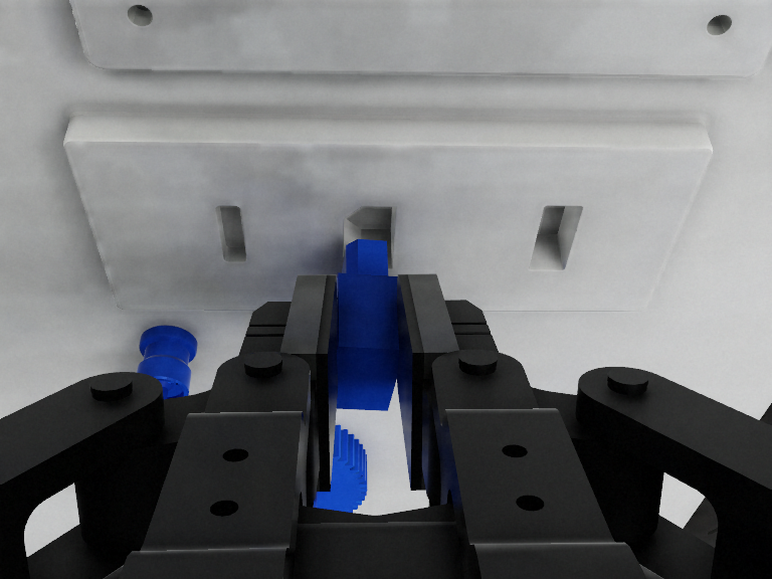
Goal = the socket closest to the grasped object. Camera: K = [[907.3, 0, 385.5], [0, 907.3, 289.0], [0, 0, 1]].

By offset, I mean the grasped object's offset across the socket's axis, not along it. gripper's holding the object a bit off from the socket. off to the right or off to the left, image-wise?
to the left
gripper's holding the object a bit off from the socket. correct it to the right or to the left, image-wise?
to the right
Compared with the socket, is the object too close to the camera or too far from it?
Too far
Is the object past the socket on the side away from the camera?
Yes
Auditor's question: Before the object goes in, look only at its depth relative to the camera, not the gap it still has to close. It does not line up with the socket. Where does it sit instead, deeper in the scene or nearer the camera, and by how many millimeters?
Deeper in the scene, 4 mm
